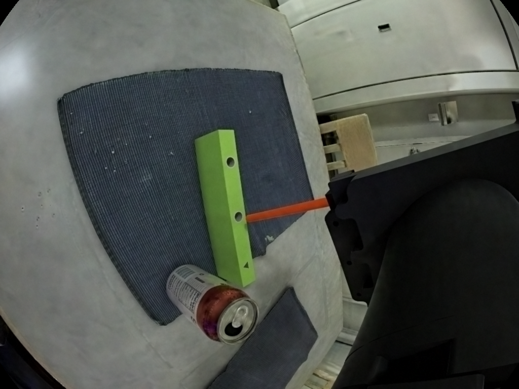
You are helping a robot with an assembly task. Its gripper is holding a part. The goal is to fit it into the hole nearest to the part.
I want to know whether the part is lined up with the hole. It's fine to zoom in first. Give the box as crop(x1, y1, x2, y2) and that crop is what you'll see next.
crop(210, 160, 310, 260)
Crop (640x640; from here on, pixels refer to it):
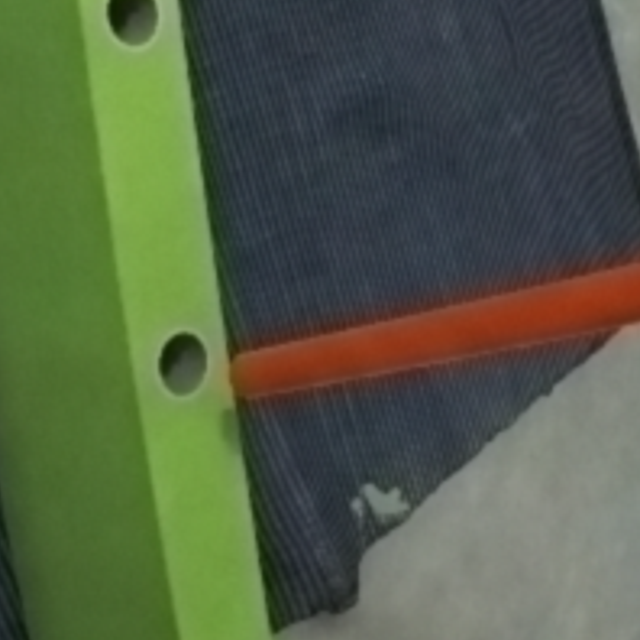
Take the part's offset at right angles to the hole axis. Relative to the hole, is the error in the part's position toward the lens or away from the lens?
Toward the lens
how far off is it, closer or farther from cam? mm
closer, 2 mm
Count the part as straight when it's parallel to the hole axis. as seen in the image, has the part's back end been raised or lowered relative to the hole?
it's been raised.
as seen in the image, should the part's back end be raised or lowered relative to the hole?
it should be lowered.
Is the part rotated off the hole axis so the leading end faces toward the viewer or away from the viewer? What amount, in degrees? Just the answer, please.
4° away
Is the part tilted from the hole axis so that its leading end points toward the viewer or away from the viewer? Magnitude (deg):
4° away
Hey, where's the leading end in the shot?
(245, 376)
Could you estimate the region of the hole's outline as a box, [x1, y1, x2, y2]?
[159, 332, 207, 395]
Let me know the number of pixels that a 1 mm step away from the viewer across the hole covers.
3.8
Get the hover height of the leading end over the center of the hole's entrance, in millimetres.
20
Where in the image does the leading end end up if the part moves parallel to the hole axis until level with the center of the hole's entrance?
(176, 368)
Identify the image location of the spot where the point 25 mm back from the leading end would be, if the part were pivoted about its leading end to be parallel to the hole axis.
(342, 387)
